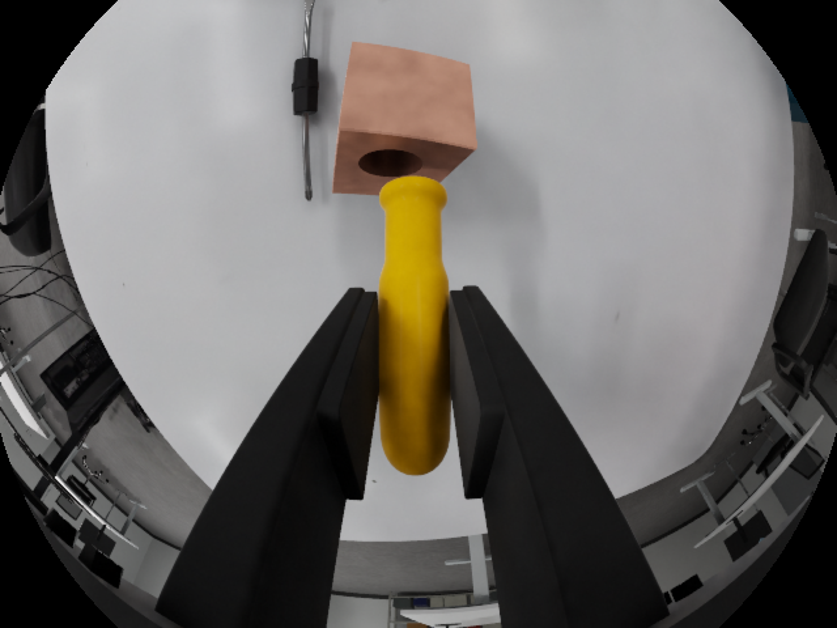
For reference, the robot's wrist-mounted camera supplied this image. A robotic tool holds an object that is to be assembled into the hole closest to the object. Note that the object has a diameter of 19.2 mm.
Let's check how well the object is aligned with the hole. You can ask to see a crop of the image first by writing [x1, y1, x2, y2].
[200, 0, 610, 410]
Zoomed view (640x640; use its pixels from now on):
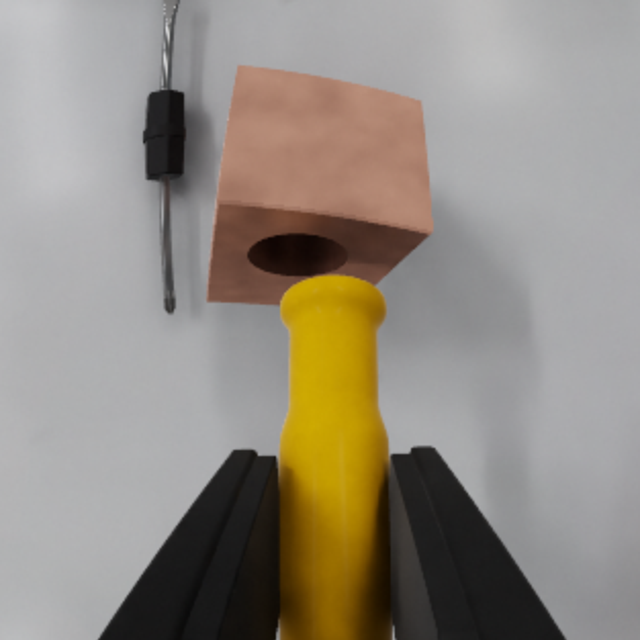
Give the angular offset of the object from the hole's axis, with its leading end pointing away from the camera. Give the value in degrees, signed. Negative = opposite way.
+10
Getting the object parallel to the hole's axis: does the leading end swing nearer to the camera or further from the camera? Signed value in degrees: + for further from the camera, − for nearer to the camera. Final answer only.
-10
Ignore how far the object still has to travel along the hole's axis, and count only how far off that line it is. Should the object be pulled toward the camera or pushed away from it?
pushed
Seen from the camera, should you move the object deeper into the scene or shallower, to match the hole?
Deeper
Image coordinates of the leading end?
(333, 300)
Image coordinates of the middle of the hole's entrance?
(297, 256)
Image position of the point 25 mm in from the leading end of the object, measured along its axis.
(333, 431)
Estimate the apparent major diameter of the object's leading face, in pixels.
105
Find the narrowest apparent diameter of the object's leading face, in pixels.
53
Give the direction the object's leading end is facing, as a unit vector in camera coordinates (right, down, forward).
[-0.01, -0.99, 0.13]
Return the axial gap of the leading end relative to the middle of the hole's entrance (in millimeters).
12.4
